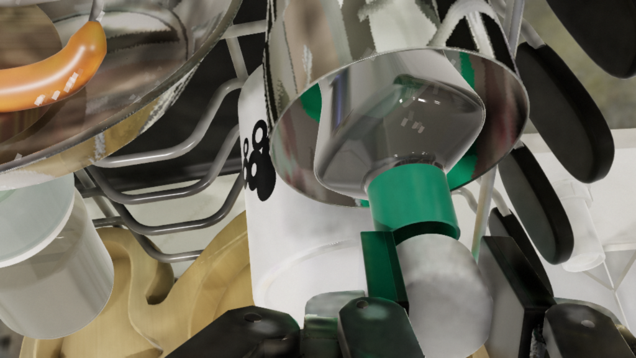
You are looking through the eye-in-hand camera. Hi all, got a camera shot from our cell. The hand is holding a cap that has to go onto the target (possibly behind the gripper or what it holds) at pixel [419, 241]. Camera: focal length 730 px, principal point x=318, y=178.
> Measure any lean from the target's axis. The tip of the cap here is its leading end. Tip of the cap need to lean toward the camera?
Yes
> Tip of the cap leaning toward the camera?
No
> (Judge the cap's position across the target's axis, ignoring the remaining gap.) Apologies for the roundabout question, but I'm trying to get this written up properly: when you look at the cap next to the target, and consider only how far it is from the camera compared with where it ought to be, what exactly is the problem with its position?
It's too far from the camera
